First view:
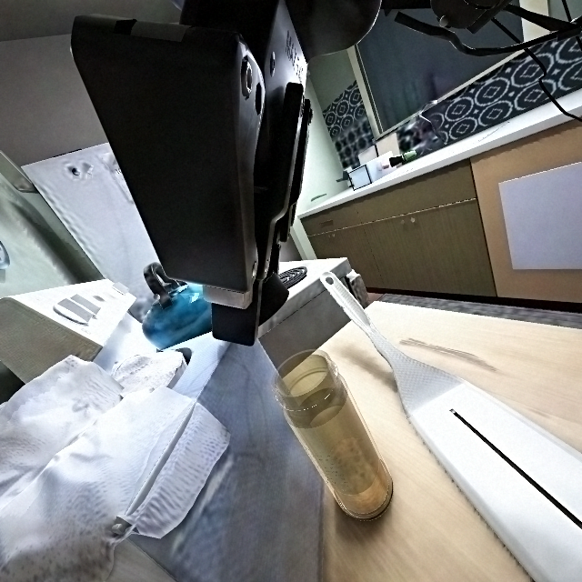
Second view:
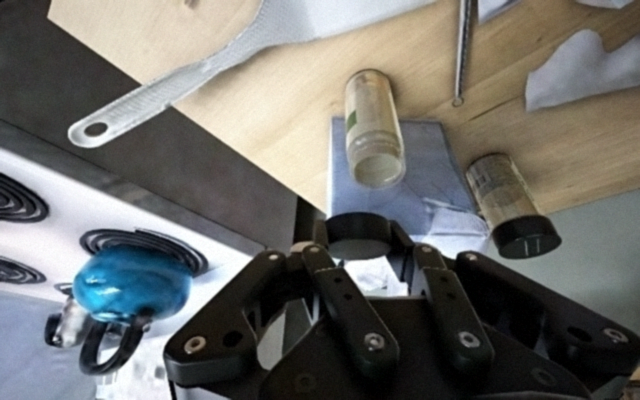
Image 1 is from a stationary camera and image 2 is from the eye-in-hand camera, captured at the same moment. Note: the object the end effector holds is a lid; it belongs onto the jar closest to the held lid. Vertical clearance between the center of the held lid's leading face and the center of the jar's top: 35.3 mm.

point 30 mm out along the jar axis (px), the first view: [276, 327]
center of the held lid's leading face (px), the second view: [355, 226]
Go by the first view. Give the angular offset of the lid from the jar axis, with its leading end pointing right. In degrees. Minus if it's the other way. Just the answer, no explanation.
8
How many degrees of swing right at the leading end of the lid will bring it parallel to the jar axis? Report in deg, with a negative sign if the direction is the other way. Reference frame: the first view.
-8
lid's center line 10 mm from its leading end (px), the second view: [356, 241]
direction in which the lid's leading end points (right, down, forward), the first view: [0.55, 0.78, 0.28]
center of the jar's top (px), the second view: [377, 173]
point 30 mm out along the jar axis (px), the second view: [382, 209]
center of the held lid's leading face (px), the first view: [259, 312]
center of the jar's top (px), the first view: [300, 370]
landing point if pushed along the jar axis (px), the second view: [353, 183]
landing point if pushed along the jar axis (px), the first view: [286, 358]
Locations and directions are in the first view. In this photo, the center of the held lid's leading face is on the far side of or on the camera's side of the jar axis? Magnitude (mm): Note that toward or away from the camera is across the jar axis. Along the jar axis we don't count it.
18.4 mm to the far side
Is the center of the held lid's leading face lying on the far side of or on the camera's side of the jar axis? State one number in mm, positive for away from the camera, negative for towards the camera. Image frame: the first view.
18.4
